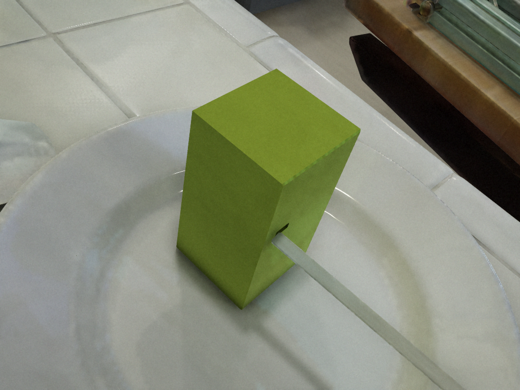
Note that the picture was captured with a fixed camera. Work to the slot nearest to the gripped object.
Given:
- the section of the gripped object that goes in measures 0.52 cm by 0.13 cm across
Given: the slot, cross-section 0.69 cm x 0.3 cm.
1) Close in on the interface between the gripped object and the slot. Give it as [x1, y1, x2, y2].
[220, 200, 340, 320]
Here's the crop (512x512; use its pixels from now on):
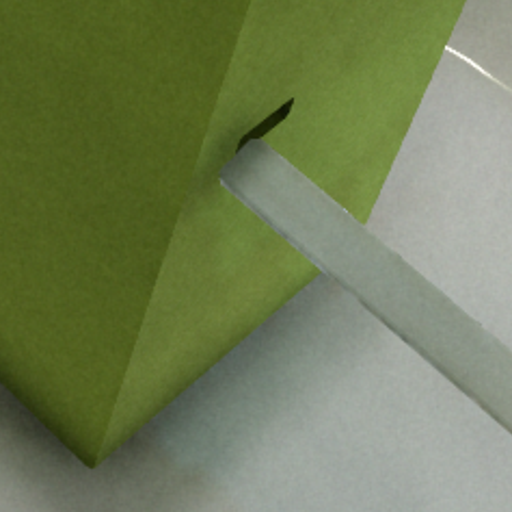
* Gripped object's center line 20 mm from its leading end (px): (427, 324)
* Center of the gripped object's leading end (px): (235, 156)
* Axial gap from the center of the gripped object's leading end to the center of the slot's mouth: 1.3 mm
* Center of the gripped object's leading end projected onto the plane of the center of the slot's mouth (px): (224, 146)
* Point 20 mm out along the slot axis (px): (451, 287)
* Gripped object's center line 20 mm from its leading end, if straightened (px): (426, 324)
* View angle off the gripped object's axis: 75°
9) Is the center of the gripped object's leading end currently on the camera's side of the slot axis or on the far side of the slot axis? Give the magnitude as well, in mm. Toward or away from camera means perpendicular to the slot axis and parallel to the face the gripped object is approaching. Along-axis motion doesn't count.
Camera's side, 5.2 mm
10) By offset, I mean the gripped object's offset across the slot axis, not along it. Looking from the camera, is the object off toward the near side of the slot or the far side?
Near side
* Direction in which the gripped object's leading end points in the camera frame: [-0.72, -0.61, 0.33]
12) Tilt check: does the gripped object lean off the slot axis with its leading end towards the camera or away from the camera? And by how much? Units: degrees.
Towards, 1°
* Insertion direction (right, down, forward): [-0.72, -0.61, 0.34]
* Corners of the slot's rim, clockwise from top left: (241, 137), (296, 94), (287, 116), (233, 159)
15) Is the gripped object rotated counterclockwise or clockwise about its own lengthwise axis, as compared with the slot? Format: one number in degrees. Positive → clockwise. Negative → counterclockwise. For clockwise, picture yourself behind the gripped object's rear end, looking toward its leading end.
-19
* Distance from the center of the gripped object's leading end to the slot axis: 6.2 mm
